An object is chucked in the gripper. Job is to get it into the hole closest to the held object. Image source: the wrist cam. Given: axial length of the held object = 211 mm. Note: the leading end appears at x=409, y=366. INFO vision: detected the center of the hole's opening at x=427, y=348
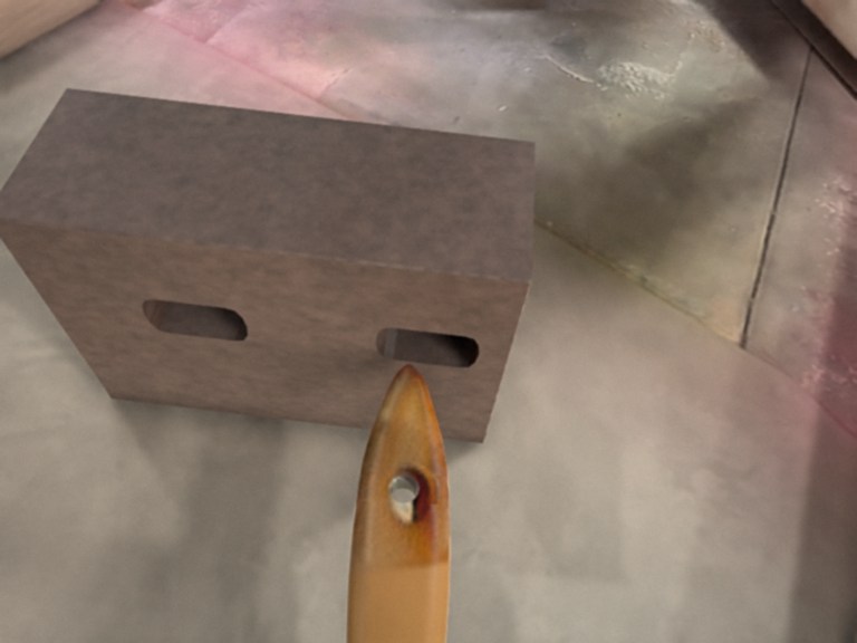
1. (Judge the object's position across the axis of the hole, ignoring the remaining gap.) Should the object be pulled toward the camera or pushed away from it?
pulled
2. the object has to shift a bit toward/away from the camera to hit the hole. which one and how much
toward, 2.4 mm
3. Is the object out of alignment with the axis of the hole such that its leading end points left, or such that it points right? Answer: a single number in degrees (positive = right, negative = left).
-4.4
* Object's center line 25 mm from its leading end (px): x=404, y=464
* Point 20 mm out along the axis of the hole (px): x=417, y=423
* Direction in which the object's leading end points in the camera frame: [0.03, -0.83, 0.56]
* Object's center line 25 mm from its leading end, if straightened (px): x=395, y=463
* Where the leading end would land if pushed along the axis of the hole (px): x=411, y=351
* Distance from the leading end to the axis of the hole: 0.0044 m
